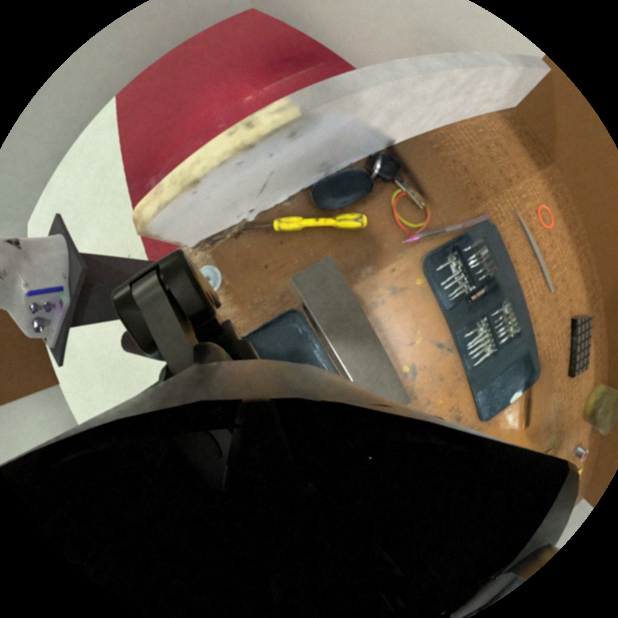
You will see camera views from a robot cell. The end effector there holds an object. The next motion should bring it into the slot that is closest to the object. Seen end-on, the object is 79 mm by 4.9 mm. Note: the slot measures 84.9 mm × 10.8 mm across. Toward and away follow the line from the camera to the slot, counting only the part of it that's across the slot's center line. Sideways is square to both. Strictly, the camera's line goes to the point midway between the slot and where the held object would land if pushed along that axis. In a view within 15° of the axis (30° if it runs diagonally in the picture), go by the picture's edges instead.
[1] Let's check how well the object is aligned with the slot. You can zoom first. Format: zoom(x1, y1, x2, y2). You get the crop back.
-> zoom(210, 260, 410, 460)
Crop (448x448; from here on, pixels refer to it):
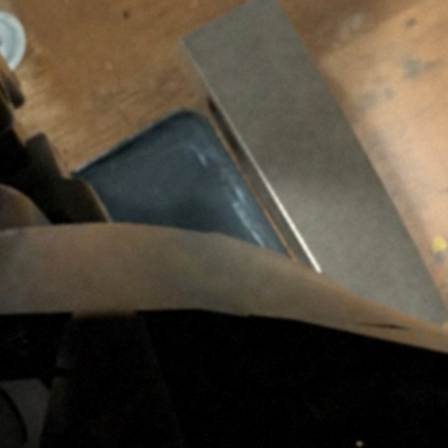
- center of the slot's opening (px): (273, 210)
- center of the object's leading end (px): (258, 204)
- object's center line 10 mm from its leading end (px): (232, 222)
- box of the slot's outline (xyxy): [207, 99, 340, 314]
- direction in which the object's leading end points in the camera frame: [0.83, -0.51, 0.25]
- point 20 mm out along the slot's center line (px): (222, 244)
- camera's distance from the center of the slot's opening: 17.4 cm
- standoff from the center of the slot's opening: 4 mm
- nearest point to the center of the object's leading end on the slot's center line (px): (264, 216)
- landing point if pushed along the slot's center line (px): (267, 198)
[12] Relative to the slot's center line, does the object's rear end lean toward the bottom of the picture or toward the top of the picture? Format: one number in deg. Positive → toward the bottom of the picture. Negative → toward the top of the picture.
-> 0
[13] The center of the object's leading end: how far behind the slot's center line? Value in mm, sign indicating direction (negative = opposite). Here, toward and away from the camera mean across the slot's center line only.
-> -3
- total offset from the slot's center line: 5 mm
